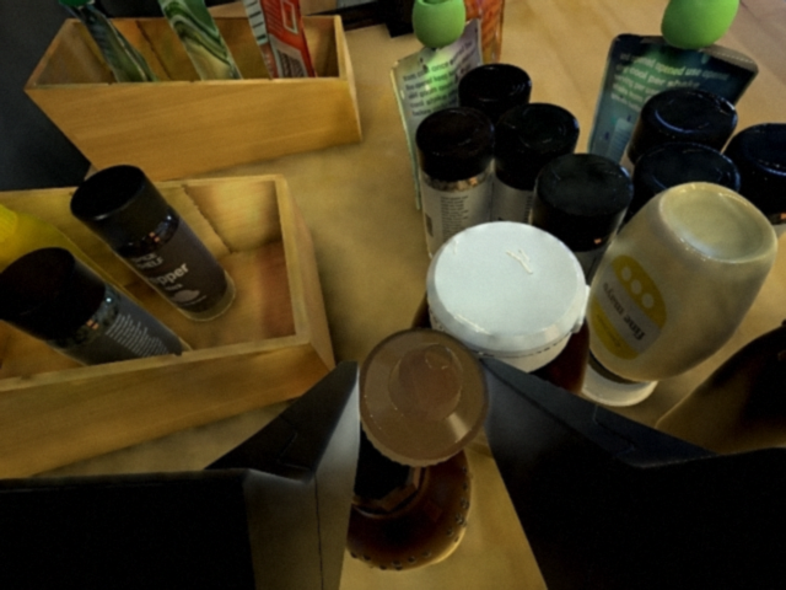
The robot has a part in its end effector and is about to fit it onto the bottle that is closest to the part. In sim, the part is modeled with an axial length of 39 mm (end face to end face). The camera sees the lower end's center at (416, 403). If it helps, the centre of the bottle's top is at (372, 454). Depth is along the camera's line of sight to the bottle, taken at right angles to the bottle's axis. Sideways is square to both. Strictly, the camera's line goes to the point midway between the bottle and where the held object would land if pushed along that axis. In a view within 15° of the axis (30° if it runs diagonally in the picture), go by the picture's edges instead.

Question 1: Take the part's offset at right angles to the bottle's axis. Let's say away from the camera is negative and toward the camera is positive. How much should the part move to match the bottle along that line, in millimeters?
+3.6 mm
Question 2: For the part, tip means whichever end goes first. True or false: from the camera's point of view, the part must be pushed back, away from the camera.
False
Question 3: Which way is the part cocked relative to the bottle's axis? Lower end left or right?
left
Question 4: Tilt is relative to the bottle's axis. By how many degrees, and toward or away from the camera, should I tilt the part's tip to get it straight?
10.3 degrees, toward the camera.
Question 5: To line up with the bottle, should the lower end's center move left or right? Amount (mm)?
left, 16.2 mm
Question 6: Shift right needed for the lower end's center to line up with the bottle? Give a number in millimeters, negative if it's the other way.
-16.2
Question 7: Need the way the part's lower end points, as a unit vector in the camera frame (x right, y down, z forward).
[-0.05, 0.44, 0.90]
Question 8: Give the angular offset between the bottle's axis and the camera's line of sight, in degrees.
15.8 degrees
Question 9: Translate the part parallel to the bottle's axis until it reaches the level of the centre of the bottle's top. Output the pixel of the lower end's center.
(419, 412)
